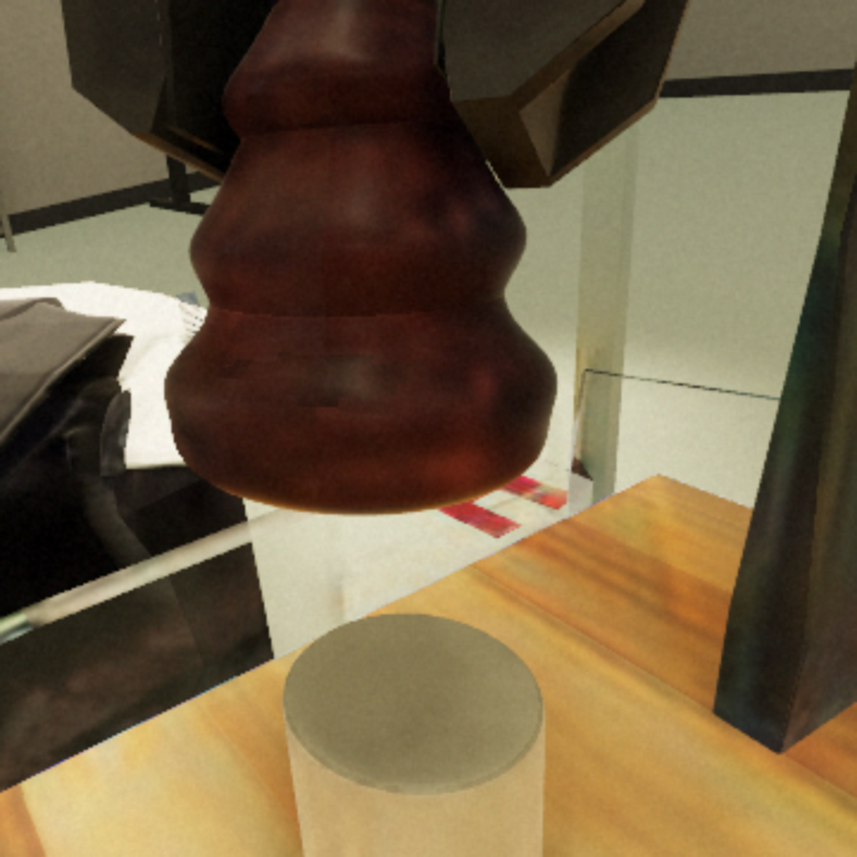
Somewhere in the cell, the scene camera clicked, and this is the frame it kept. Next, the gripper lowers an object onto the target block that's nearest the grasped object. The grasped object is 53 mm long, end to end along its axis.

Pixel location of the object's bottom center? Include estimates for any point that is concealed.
(351, 463)
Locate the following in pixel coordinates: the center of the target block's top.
(407, 688)
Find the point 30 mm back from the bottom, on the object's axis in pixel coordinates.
(351, 114)
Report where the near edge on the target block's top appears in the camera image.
(418, 793)
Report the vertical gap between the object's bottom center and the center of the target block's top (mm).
32.2 mm
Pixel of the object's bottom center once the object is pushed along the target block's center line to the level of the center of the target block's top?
(375, 727)
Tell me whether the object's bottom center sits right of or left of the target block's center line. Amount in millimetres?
left, 3.8 mm
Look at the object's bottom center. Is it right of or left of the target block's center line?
left
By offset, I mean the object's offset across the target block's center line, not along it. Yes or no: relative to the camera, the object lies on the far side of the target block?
No
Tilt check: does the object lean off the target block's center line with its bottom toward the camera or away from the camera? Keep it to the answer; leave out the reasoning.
toward
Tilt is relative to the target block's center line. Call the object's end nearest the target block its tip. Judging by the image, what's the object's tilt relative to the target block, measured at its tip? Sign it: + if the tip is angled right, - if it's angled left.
-4°
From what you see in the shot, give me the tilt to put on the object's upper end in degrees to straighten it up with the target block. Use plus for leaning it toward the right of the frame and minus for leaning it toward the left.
-4°
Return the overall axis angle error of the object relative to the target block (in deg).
10 degrees
